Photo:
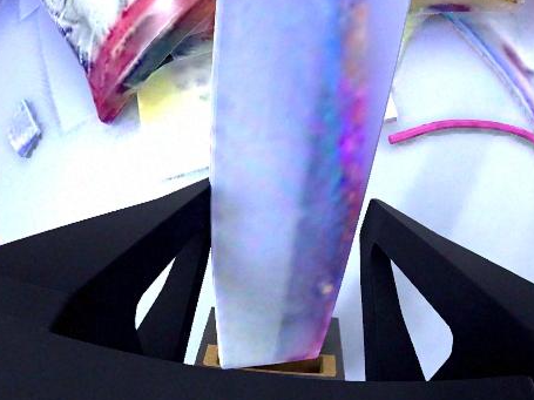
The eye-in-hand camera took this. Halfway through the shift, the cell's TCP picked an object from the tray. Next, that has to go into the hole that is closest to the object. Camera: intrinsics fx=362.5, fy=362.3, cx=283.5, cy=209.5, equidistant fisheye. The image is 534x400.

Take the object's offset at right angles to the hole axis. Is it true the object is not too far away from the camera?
Yes
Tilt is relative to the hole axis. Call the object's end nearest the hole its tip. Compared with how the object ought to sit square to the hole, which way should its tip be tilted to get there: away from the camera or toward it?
Toward it
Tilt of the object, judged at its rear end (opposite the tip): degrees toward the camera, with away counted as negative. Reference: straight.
5.3°
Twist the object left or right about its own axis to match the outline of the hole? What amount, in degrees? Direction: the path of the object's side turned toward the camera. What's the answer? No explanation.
left, 17.2 deg
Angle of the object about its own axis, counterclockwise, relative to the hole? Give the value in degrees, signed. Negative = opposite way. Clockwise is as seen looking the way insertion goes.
17.2
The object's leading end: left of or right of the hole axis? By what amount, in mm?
left, 0.4 mm
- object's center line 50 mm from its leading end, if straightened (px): [276, 263]
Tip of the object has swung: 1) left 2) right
1
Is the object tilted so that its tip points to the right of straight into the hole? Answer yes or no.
no
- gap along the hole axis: 5.3 mm
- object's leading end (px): [269, 358]
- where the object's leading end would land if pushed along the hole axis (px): [268, 366]
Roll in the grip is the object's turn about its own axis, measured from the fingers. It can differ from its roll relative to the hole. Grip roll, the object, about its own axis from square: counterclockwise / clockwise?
counterclockwise
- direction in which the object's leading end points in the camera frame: [-0.13, 0.84, 0.52]
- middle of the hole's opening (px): [270, 361]
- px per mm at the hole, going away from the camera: 1.7
